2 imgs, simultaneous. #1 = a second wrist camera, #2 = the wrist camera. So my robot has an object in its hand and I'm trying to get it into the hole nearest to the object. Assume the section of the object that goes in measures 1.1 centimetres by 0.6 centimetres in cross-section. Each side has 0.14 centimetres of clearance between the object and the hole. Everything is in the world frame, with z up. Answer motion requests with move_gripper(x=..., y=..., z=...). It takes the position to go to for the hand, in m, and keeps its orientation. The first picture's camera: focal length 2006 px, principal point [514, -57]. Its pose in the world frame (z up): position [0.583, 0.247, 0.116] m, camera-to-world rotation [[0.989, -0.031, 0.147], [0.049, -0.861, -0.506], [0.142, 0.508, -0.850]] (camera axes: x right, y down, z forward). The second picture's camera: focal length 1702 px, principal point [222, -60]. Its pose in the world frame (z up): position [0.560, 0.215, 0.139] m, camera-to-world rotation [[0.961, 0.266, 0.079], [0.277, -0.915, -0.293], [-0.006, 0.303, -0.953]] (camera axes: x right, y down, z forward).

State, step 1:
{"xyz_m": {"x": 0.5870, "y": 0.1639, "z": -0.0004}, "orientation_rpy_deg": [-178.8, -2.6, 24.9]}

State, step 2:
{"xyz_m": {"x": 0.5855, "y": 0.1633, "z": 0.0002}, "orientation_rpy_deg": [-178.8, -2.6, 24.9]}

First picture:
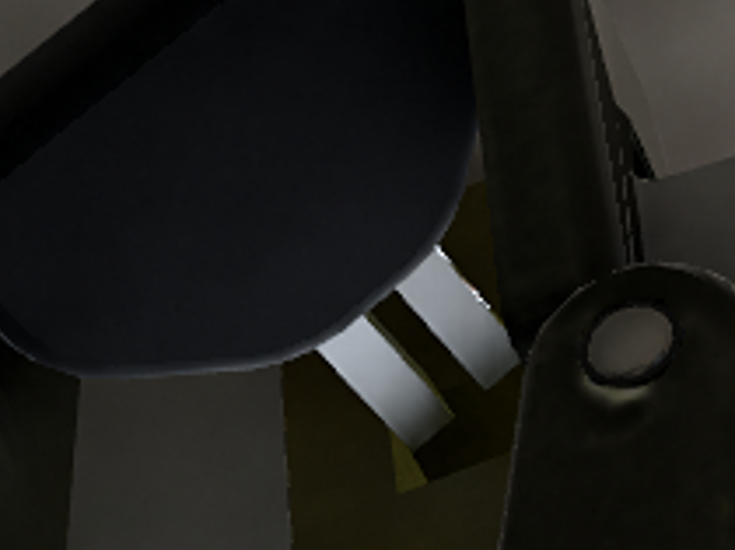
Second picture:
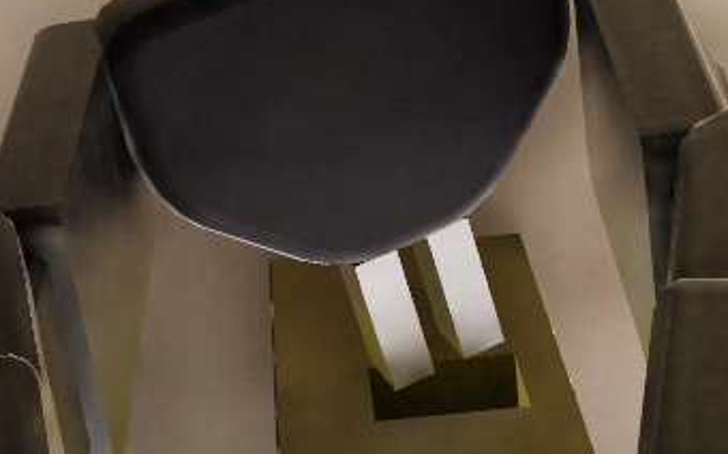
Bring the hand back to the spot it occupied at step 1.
move_gripper(x=0.5870, y=0.1639, z=-0.0004)

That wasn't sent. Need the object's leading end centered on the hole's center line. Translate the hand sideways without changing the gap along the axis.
move_gripper(x=0.5859, y=0.1635, z=0.0020)

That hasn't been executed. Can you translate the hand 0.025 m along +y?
move_gripper(x=0.5855, y=0.1883, z=0.0002)
